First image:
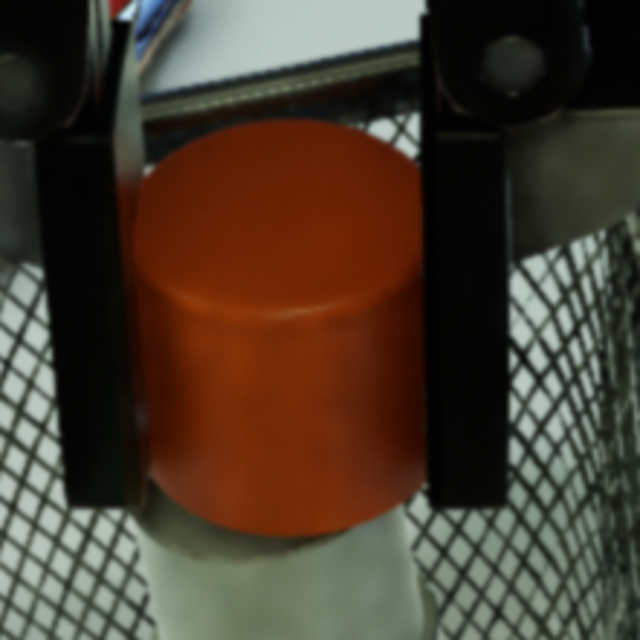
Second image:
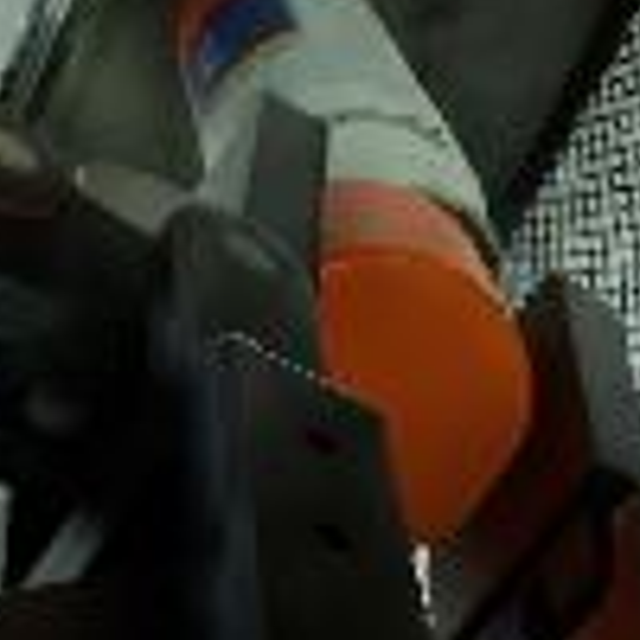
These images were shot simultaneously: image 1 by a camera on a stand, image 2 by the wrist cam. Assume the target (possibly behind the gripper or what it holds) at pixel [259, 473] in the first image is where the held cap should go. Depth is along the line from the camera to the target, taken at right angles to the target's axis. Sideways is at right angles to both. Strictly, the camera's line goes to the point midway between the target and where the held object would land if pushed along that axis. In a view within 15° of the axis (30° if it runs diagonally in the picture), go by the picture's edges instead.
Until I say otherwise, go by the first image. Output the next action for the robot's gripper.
Swing the held cap's tail end 6° to the left and 4° further from the camera, pivoting on its leading end. Shift the held cap 3.8 mm to the left and 2.2 mm nearer to the camera. Then slide it straight on.
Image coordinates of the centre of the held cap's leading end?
(294,430)
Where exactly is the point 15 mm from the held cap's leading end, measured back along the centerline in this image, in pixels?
(286,303)
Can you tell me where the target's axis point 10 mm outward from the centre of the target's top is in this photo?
(241,387)
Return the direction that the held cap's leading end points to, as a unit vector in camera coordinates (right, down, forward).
[0.12, 0.74, 0.66]
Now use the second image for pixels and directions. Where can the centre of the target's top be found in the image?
(387,303)
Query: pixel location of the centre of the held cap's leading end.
(345,320)
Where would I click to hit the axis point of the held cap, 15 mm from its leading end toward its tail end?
(358,370)
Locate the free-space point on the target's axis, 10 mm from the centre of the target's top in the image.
(405,345)
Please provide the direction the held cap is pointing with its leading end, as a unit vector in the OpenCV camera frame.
[0.01, -0.31, 0.95]
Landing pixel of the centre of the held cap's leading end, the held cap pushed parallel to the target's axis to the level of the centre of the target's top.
(341,310)
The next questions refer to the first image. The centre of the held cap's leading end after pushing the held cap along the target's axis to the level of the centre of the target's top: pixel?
(297,449)
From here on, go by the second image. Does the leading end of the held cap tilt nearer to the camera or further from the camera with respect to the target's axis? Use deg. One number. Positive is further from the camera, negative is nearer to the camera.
7
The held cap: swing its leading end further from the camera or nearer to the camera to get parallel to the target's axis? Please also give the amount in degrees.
Nearer, 7°
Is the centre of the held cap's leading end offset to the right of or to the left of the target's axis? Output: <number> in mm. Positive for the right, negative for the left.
-4.2
